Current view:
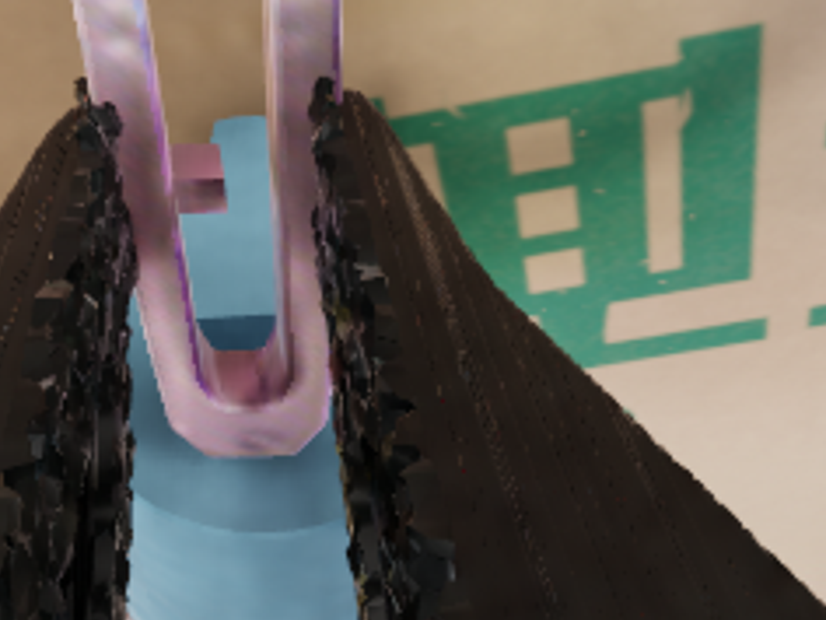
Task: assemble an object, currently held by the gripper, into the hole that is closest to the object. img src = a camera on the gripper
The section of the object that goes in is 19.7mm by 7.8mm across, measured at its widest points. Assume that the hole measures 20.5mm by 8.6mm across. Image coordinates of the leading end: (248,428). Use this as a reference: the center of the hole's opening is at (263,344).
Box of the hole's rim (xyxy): [177, 310, 352, 378]
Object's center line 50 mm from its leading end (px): (218,116)
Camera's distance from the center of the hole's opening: 16.4 cm
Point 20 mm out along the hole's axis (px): (258,238)
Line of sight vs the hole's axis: 34°
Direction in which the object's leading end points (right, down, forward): [0.06, 0.73, 0.68]
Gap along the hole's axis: 0.4 mm
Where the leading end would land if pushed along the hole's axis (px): (248,430)

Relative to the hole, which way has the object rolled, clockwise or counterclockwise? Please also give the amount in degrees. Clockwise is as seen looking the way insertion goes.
Clockwise, 2°

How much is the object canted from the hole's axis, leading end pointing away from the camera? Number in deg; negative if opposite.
-1

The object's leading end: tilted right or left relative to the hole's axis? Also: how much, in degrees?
Right, 1°

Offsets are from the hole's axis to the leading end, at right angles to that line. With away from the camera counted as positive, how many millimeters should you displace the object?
11.4 mm

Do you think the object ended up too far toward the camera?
Yes

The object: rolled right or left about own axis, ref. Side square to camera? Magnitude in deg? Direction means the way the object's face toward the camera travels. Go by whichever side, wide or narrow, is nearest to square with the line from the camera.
Left, 5°

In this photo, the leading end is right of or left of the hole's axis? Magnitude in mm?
Left, 2.4 mm

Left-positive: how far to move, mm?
-2.4 mm

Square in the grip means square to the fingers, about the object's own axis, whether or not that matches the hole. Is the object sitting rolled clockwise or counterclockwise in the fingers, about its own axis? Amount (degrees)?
Clockwise, 2°
